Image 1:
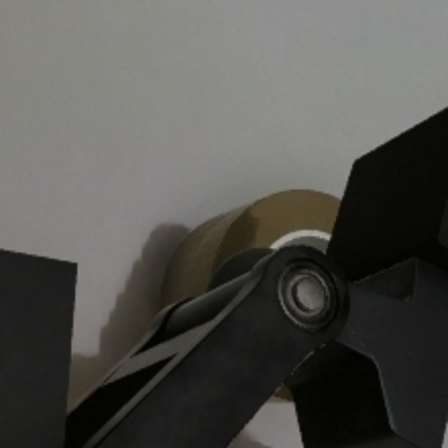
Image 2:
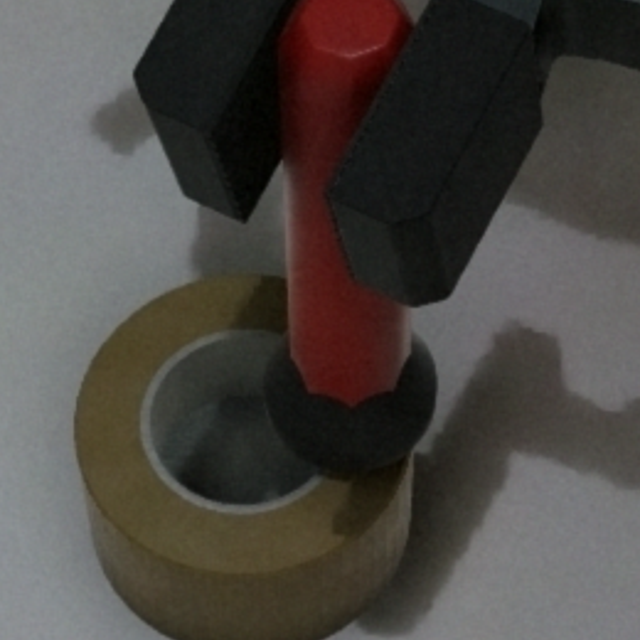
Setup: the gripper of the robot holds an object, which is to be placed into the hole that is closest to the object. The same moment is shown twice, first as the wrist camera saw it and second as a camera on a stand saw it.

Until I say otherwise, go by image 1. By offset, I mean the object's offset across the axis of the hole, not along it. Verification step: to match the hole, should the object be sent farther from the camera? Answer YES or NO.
YES
